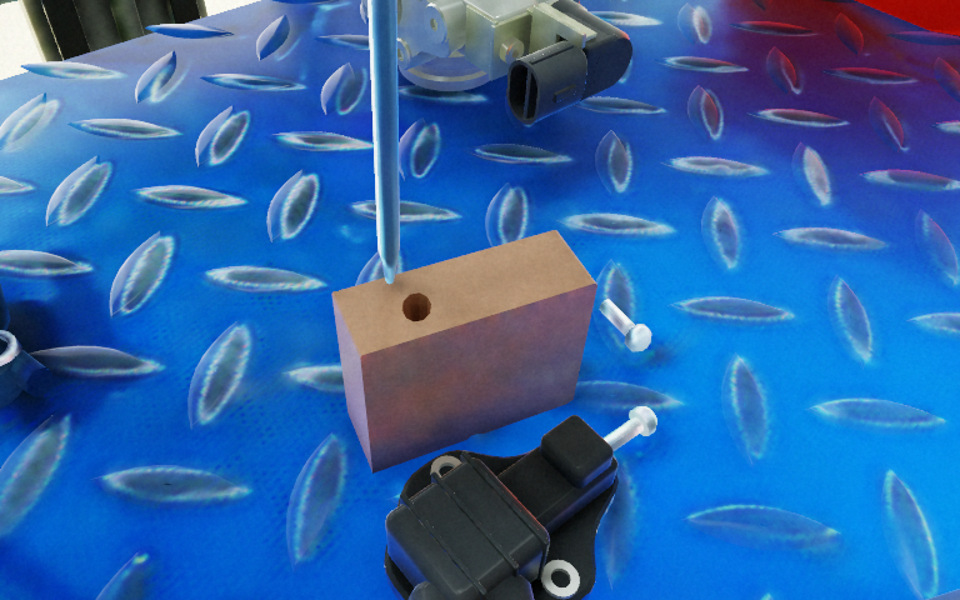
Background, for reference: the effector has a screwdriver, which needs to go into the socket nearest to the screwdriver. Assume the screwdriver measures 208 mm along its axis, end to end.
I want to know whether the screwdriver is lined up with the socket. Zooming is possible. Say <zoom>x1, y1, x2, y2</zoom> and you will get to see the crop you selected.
<zoom>320, 150, 500, 330</zoom>
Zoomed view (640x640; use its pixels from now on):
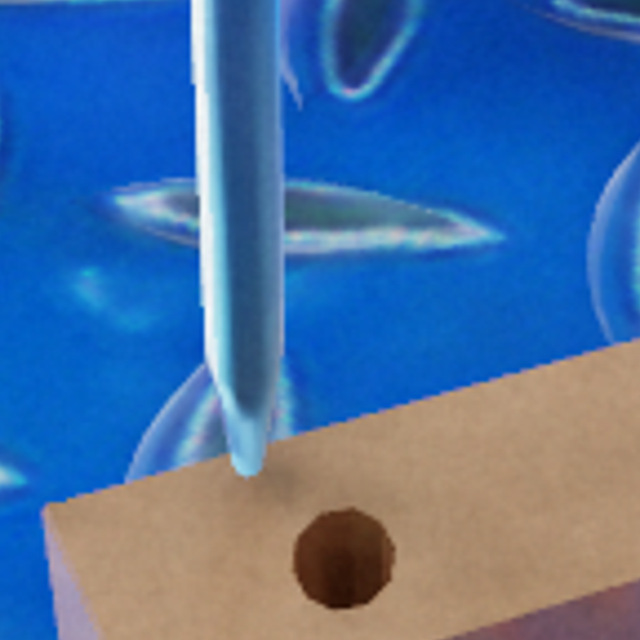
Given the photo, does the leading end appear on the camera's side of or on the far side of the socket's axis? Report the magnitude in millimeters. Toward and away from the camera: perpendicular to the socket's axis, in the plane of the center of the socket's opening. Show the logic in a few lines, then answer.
Leading end at (249, 462), socket at (343, 558)
Gap along the axis ≈ 0.1 mm
Pushed straight in, it lands at (249, 463)
Its miss has a component of 98.4 px away from the camera
Scale that way ≈ 13.27 px/mm
Offset = 98.4 / 13.27 = 7.4 mm
Answer: 7.4 mm to the far side
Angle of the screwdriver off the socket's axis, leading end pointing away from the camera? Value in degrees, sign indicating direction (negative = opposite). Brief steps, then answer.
If it were straight, the screwdriver would be seen about 45° from end-on
It's seen about 45° from end-on
Its top leans 45 - 45 = 0°
Answer: 0
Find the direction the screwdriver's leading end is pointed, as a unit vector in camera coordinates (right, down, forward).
[-0.04, 0.69, 0.73]
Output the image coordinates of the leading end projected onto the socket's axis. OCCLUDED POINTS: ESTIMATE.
(343, 556)
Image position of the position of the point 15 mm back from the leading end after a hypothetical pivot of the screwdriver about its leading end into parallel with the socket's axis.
(237, 258)
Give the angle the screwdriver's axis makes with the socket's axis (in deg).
0
